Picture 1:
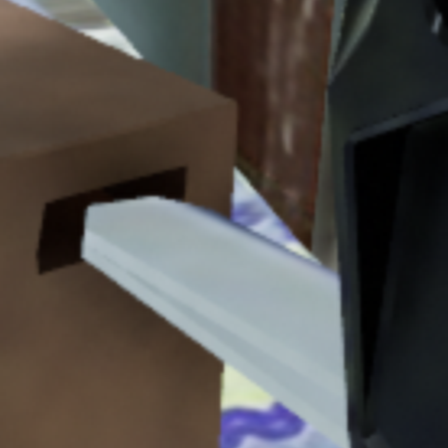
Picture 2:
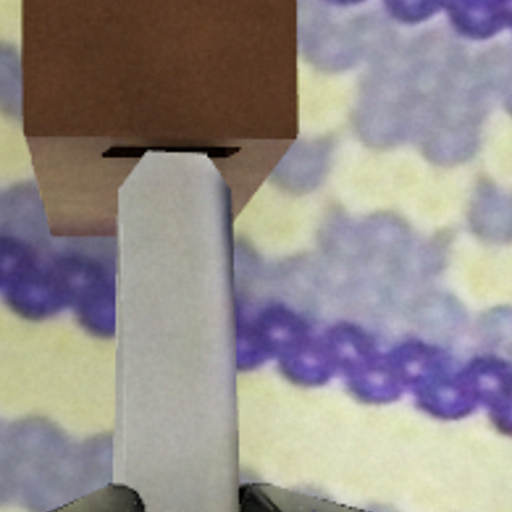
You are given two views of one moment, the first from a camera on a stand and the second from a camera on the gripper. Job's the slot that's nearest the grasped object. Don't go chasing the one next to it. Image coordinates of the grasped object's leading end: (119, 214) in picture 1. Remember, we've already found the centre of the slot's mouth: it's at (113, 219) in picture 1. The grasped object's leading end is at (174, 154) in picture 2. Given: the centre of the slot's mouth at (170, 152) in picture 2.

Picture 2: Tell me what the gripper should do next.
Twist the grasped object 5 deg counterclockwise, as seen from its tail end. Then push it straight in.
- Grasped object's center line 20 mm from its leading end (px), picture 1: (296, 322)
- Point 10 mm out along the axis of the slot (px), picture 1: (195, 269)
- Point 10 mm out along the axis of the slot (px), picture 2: (171, 254)
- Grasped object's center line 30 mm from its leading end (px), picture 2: (176, 462)
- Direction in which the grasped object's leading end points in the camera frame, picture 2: [-0.01, -1.00, 0.02]
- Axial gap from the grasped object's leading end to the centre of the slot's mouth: 0 mm
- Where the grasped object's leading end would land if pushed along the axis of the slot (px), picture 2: (174, 151)
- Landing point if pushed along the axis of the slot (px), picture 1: (117, 213)
